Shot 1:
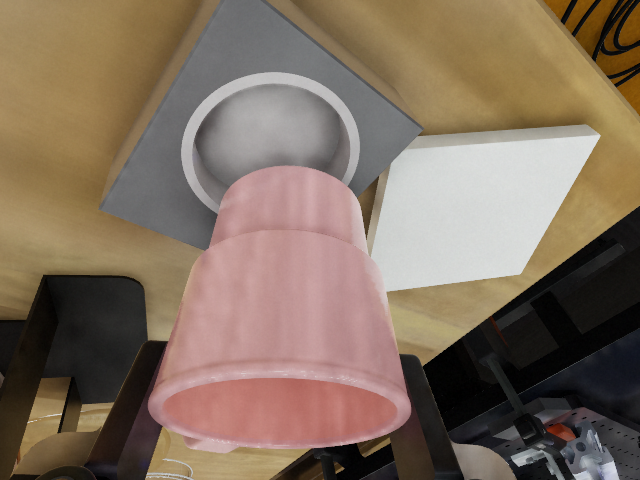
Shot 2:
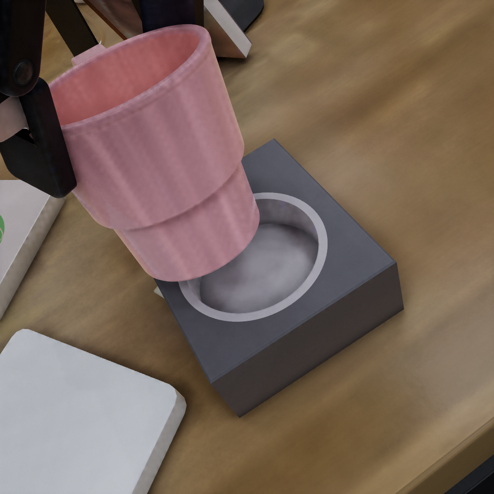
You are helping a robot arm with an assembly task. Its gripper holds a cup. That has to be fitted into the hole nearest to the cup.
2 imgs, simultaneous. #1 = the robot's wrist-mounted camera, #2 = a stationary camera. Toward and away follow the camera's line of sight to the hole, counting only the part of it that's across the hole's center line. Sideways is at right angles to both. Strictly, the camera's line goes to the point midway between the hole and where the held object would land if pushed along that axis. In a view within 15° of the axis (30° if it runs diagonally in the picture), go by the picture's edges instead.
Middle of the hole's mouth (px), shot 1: [273, 160]
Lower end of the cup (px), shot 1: [291, 216]
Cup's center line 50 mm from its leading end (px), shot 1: [284, 358]
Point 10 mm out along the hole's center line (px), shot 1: [277, 177]
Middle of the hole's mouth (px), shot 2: [249, 252]
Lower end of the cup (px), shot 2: [200, 236]
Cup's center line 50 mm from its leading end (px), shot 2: [136, 118]
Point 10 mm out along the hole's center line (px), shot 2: [241, 236]
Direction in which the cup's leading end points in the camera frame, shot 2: [0.35, 0.73, 0.59]
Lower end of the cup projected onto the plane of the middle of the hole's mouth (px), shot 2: [210, 254]
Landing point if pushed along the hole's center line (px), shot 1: [287, 196]

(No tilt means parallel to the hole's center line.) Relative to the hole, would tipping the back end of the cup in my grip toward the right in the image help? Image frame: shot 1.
Yes

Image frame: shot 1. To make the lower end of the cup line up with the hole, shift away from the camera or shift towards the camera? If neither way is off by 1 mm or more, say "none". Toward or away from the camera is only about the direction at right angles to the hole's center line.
Towards

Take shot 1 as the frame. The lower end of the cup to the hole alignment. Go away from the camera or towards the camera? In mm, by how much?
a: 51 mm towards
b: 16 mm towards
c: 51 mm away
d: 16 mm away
b

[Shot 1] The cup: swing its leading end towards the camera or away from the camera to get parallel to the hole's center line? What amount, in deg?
Away, 8°
